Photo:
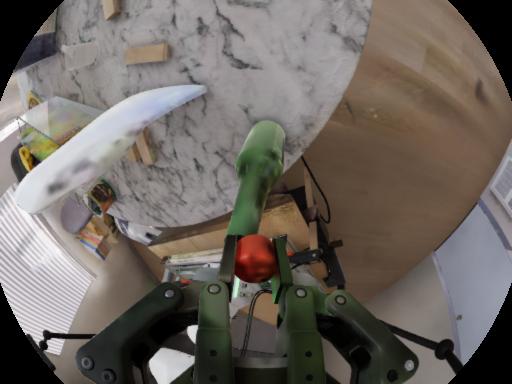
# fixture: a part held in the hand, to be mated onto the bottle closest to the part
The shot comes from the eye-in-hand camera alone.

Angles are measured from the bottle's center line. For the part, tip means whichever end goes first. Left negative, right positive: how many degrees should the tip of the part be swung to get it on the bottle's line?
7°
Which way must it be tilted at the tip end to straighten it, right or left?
right
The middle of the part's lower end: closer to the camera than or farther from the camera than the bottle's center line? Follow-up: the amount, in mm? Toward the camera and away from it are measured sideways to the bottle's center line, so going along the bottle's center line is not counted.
closer, 3.8 mm
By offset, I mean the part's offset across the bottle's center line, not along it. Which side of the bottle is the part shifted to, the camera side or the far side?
The camera side, 3.8 mm.
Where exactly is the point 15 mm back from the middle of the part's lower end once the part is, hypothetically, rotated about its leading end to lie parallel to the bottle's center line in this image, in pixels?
(250, 270)
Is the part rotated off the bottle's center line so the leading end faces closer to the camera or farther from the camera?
farther
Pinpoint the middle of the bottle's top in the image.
(239, 244)
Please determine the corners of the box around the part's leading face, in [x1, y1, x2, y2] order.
[235, 234, 274, 262]
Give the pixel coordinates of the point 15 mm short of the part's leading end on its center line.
(255, 267)
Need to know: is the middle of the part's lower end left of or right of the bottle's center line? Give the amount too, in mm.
right, 10.3 mm
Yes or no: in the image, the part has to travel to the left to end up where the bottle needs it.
Yes
